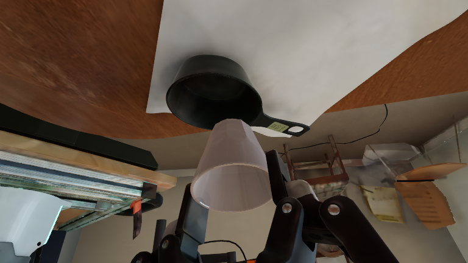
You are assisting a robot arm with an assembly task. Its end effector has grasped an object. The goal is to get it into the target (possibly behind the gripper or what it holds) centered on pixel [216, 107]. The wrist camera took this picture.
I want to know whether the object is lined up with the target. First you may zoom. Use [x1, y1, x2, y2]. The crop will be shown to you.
[130, 40, 340, 250]
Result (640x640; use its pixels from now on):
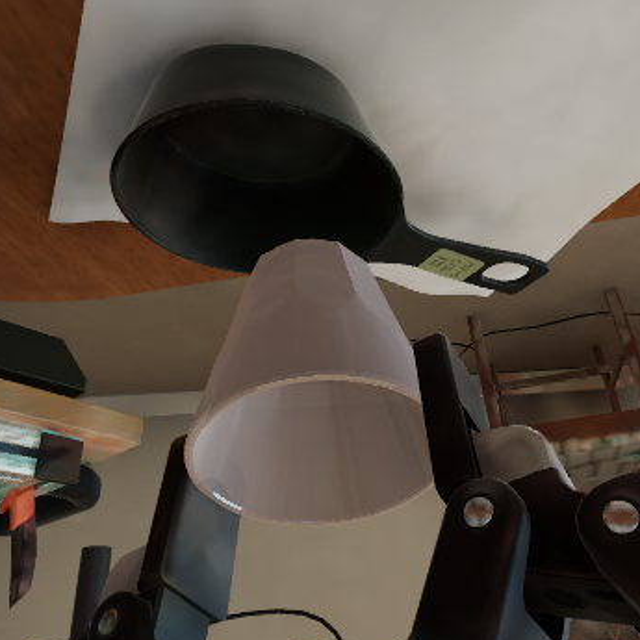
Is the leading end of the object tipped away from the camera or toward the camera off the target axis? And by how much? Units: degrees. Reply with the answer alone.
away, 16.4°
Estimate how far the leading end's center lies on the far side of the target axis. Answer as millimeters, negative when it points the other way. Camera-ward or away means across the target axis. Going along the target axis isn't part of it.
-1
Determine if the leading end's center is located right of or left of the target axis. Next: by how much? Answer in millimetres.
right, 13 mm
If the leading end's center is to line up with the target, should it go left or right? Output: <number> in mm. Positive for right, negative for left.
-13
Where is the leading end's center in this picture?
[309, 284]
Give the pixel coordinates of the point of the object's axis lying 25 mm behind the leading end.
[313, 350]
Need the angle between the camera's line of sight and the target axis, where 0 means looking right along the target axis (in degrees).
51.3°
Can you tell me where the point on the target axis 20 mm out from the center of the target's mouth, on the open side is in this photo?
[262, 257]
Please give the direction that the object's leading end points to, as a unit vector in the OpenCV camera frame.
[-0.05, -0.66, 0.75]
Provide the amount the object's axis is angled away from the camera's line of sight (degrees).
42.3°
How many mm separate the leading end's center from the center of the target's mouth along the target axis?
31 mm
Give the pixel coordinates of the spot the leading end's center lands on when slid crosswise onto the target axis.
[262, 288]
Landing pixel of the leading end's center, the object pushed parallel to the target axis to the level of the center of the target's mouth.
[305, 200]
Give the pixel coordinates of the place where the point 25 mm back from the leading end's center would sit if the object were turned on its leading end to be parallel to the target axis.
[313, 365]
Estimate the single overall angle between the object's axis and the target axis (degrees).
16.4°
